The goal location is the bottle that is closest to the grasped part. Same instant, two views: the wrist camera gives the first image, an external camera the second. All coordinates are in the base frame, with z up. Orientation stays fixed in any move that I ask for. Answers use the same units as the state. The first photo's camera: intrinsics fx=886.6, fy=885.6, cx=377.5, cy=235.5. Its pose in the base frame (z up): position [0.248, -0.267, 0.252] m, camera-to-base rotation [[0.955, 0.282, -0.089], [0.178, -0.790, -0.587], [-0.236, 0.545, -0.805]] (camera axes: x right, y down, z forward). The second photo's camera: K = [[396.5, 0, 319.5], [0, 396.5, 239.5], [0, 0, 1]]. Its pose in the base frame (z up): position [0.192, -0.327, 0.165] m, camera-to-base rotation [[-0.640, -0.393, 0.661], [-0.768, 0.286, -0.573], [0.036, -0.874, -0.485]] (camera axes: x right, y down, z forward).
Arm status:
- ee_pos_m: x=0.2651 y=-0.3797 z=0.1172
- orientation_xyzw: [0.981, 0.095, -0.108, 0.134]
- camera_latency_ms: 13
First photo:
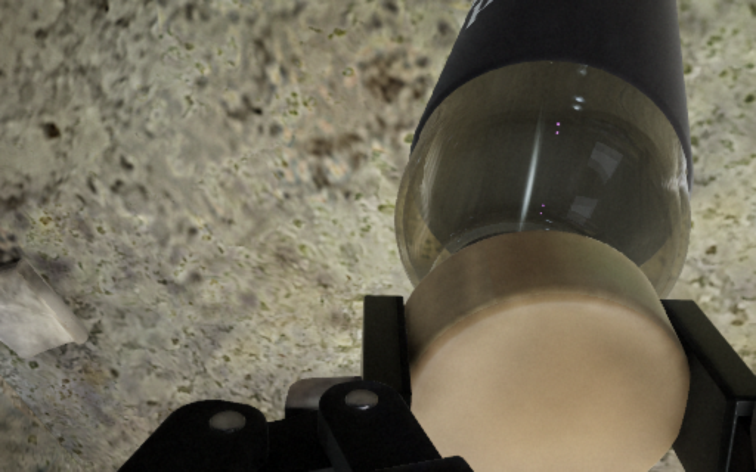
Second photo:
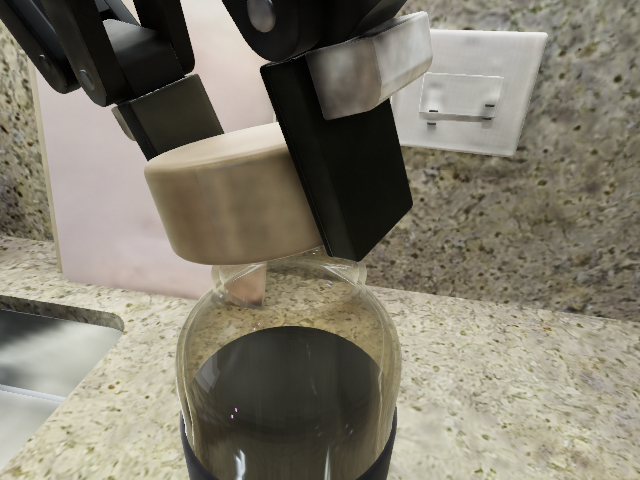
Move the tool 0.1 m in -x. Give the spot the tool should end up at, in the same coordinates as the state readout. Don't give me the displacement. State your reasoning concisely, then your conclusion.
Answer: Now at x=0.2651 y=-0.3797 z=0.1172
Move by x=-0.1000 y=0.0000 z=0.0000
x: 0.2651 - 0.1000 = 0.1651
y: -0.3797 + 0.0000 = -0.3797
z: 0.1172 + 0.0000 = 0.1172
So: x=0.1651 y=-0.3797 z=0.1172
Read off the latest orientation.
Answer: [0.981, 0.095, -0.108, 0.134]
